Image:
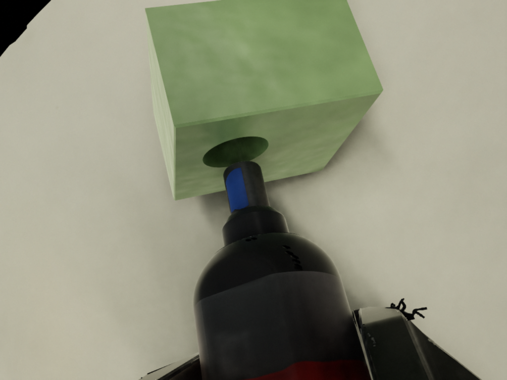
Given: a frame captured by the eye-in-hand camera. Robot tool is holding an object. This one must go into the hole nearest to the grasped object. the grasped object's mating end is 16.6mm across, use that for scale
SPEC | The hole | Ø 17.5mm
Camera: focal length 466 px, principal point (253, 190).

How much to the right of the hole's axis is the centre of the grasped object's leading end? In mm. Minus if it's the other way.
+0.2

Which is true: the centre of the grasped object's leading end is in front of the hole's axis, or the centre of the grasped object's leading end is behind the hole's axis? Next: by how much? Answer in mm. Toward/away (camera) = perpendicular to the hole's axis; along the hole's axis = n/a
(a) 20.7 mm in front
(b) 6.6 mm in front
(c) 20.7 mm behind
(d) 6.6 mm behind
d

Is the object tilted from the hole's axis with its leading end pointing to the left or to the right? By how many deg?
Right, 3.3 deg

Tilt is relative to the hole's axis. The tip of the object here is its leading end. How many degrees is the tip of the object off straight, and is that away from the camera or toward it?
12.3°, away from the camera

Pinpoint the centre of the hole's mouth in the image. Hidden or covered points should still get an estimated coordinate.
(235, 152)

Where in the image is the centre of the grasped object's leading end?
(241, 171)

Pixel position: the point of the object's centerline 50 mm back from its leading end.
(282, 362)

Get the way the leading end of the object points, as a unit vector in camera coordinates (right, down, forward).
[-0.19, -0.85, 0.49]

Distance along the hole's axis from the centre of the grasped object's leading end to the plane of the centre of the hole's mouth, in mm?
2.9 mm

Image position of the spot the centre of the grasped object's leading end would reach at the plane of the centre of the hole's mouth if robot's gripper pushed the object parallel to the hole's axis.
(239, 161)
